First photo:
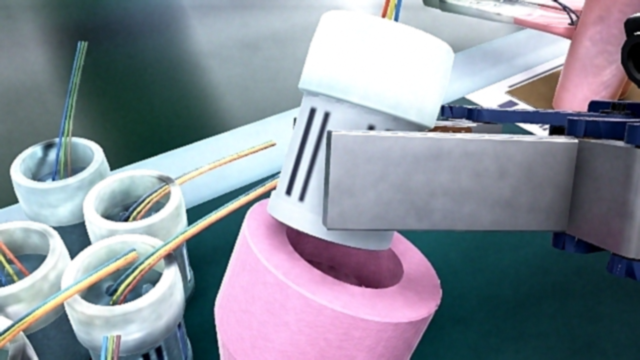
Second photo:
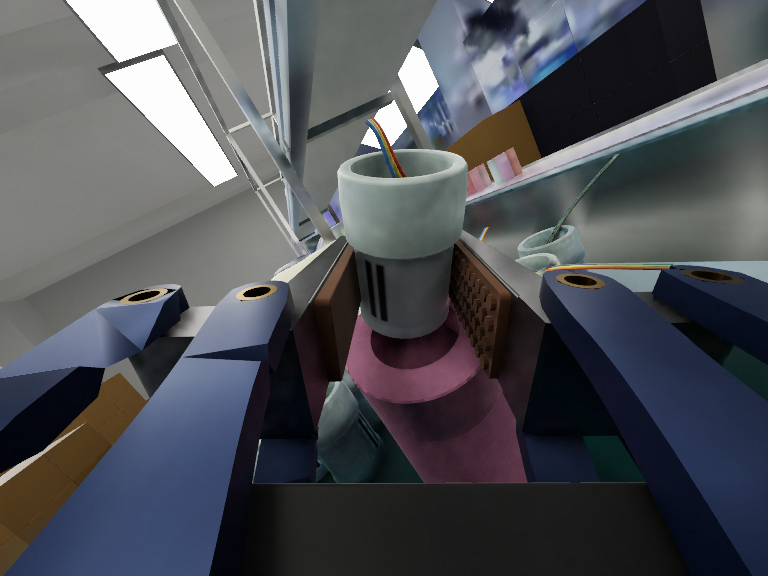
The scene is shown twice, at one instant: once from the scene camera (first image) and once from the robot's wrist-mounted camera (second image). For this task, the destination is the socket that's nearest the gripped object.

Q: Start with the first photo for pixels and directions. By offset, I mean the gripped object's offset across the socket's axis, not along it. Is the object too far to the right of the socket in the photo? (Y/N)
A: N

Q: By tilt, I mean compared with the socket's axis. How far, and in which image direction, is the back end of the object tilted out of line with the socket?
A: 5.9° to the left

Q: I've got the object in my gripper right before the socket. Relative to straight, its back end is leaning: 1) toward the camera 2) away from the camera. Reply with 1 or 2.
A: 2

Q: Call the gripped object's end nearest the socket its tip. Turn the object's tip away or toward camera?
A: away

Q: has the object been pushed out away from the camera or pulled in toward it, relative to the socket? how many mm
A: pulled in toward the camera, 4 mm

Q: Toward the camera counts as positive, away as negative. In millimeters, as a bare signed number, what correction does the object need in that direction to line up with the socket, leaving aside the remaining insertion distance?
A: -4

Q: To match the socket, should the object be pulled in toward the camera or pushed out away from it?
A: Pushed out
